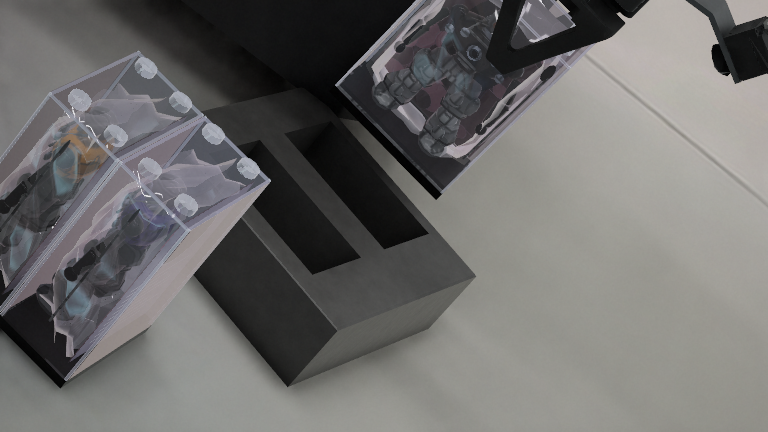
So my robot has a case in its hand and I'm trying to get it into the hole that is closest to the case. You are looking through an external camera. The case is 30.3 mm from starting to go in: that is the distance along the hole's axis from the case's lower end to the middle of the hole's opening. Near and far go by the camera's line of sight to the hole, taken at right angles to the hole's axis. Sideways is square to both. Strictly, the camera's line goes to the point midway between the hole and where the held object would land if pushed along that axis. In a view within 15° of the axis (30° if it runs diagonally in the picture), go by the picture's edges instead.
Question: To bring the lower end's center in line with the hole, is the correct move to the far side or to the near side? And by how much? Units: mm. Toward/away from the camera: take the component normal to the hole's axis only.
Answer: near side, 21.4 mm

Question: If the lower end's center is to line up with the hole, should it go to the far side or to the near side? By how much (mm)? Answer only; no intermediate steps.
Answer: near side, 21.4 mm

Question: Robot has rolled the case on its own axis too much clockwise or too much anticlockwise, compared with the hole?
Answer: anticlockwise

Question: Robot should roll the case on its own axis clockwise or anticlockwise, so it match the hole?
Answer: clockwise

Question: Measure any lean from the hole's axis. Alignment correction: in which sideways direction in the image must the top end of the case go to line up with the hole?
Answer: Left

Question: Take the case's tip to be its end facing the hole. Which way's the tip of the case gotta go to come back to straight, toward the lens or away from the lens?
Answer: Toward

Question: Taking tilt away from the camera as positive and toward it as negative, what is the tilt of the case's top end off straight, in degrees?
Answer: -2°
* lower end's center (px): [397, 132]
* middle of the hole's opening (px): [356, 183]
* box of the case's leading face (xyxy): [328, 65, 464, 200]
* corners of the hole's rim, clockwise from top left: [283, 133], [330, 121], [428, 233], [384, 249]
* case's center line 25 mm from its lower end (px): [425, 104]
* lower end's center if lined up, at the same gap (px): [388, 147]
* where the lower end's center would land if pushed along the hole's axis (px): [366, 168]
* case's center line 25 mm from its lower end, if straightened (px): [423, 101]
